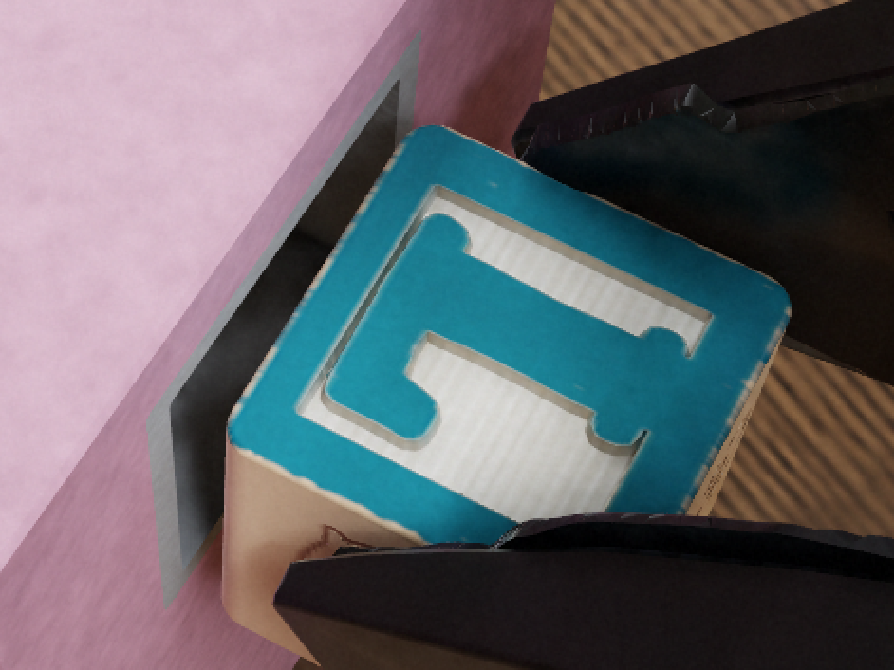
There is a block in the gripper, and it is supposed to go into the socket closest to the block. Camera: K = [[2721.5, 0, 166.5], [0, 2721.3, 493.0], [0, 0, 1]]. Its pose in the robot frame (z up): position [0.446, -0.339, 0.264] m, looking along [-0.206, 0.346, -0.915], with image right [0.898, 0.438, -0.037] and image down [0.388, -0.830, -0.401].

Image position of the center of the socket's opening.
x=286, y=334
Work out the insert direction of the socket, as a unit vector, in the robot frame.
[-0.99, 0.12, 0.00]
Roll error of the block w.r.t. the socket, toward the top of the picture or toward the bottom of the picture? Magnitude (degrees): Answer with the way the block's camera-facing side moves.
Up, 2°
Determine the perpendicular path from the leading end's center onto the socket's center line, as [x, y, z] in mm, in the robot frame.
[0.3, 2.6, -2.2]
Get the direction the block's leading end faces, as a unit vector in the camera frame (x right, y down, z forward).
[-0.87, -0.44, 0.22]
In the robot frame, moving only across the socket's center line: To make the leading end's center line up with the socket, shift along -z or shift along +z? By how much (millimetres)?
-z, 2 mm
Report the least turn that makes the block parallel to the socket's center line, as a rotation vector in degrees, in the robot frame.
[0, -1, -3]
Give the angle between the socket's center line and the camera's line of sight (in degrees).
76°
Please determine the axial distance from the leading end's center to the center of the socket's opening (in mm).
4 mm
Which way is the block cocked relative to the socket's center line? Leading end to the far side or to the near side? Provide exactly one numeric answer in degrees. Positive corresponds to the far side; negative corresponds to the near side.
-2
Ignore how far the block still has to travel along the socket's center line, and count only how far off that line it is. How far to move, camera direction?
3 mm away from the camera.
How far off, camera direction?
3 mm too close to the camera.
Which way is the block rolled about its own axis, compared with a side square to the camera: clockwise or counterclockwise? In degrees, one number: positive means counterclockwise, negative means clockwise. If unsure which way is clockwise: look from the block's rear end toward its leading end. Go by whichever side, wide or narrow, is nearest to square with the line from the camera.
-26
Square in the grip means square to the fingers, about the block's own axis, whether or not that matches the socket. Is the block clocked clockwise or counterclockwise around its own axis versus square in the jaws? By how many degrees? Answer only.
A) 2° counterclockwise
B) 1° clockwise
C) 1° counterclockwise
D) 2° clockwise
D
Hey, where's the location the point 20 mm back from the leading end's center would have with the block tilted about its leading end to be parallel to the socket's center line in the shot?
x=543, y=498
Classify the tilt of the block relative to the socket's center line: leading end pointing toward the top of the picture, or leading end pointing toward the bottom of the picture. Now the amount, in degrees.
Down, 3°
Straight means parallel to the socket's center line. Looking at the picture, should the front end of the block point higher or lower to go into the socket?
higher
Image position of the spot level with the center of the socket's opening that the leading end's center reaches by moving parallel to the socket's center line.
x=268, y=347
